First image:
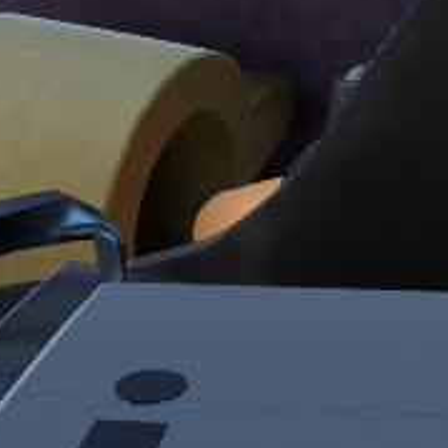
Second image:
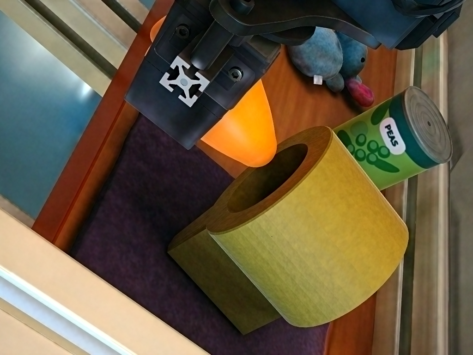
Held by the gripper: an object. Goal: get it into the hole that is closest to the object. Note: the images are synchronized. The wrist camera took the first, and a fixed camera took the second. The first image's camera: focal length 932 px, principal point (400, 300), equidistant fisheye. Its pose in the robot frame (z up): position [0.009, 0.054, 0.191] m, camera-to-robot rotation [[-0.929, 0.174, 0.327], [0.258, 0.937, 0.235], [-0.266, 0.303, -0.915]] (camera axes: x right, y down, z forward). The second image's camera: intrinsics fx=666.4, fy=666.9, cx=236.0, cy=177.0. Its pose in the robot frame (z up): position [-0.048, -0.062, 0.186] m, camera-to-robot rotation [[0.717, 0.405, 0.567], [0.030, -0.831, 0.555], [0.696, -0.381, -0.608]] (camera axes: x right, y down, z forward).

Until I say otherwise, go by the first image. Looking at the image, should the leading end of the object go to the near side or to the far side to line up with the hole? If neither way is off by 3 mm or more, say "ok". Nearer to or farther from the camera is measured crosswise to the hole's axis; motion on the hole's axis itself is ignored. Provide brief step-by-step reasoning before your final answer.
The first image: leading end at (200, 225), hole at (187, 211)
The second image: leading end at (267, 161), hole at (266, 177)
Let g be the gap along the axis, d the offset away from the first image's camera, and s the offset downward in the first image
s ≈ 1.8 mm
In the first image it looks 2.6 mm out along the axis: 0.91 g + 0.42 d = 2.6
In the second image it looks 3.7 mm across the axis (right is positive): -0.55 d + 0.84 s = 3.7
Solving: g = 4.7 mm, d = -4.0 mm
=> far side
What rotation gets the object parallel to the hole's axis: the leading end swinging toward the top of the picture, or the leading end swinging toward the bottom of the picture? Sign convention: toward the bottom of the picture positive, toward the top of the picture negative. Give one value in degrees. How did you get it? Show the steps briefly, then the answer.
Leading end at (200, 225)
10 mm back along its center line: (251, 237)
If it were straight, that would be at (253, 240)
The difference has a component of 1.8 px toward the top of the picture
At about 6.12 px/mm, that's 1.8 / 6.12 = 0.3 mm
Its rear end leans asin(0.3 / 10) = 2° that way, so its leading end points toward the bottom of the picture
=> -2
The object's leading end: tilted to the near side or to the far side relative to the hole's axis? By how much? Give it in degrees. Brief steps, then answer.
If it were straight, the object would be seen about 66° from end-on
It's seen about 60° from end-on
Its rear end leans 66 - 60 = 6° to the near side, so its leading end points to the far side
=> far side, 6°
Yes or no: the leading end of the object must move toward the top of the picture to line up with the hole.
yes
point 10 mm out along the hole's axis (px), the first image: (239, 225)
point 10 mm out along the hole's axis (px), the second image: (248, 156)
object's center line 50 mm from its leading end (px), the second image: (178, 44)
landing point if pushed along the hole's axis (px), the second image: (276, 172)
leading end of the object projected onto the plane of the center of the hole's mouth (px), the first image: (175, 218)
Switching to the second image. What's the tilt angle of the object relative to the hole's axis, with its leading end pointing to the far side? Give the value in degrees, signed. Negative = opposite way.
+6
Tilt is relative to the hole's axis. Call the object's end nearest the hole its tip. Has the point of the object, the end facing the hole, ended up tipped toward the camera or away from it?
Away from it
